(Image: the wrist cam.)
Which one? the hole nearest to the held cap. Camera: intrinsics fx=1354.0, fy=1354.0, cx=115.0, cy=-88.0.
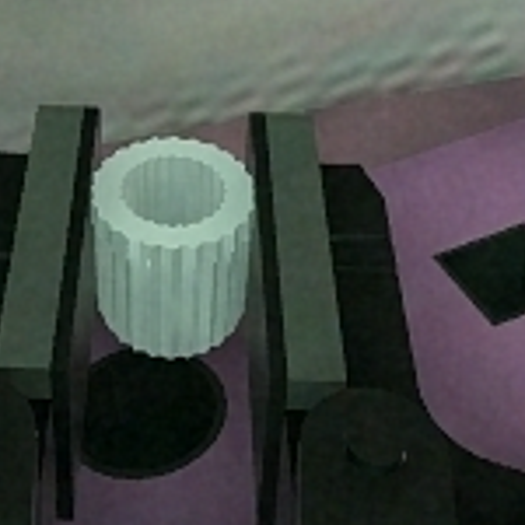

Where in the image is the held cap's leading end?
[170, 310]
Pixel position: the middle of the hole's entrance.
[142, 409]
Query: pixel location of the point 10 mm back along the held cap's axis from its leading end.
[172, 241]
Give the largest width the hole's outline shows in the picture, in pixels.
150 px
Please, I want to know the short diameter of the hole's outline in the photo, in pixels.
115 px
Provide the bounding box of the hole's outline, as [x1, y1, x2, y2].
[68, 353, 217, 470]
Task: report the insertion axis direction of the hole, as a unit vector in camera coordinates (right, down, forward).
[0.13, 0.89, 0.44]
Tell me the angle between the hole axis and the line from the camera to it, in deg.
44°
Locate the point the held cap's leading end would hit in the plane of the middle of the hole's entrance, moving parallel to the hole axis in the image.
[185, 407]
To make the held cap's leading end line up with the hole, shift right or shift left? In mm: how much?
left, 4.9 mm
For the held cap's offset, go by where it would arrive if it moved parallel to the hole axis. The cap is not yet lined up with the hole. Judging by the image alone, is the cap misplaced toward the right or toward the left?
Toward the right
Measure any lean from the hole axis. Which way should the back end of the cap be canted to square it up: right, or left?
It should be canted left.
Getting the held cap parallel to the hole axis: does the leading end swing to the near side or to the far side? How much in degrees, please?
near side, 4°
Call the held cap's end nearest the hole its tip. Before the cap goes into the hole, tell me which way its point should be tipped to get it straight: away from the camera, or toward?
Toward
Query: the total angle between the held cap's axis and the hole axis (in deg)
8°
